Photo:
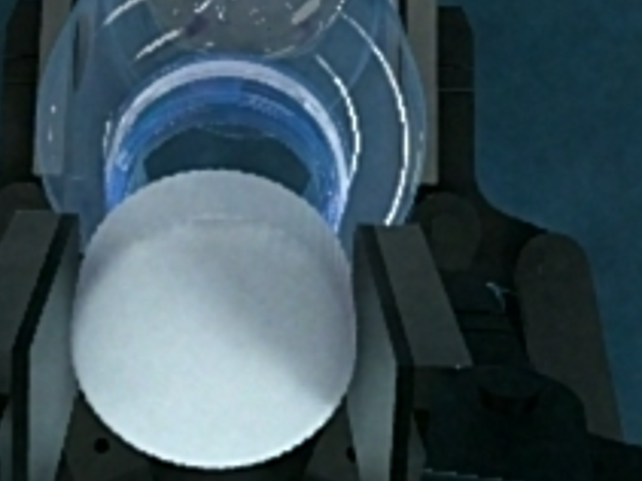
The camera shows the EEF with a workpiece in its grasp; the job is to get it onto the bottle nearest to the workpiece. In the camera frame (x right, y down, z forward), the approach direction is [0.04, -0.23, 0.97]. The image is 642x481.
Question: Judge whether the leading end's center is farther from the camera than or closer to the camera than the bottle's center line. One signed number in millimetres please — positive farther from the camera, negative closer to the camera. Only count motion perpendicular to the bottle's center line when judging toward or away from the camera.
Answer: 5.0
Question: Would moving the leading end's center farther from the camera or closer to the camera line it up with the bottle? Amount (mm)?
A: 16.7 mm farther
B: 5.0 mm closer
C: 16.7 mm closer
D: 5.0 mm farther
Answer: B
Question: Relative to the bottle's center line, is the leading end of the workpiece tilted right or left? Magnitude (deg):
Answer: Left, 1.3°
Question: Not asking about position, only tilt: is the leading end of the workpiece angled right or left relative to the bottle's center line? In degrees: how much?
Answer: Left, 1.3°
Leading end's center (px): (215, 293)
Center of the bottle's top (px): (222, 218)
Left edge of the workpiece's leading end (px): (78, 282)
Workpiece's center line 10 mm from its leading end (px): (213, 340)
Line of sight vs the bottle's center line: 21.9°
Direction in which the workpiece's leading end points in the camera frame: [0.02, -0.31, 0.95]
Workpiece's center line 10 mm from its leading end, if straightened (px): (211, 333)
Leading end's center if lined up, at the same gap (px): (219, 253)
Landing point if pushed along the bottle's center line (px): (218, 256)
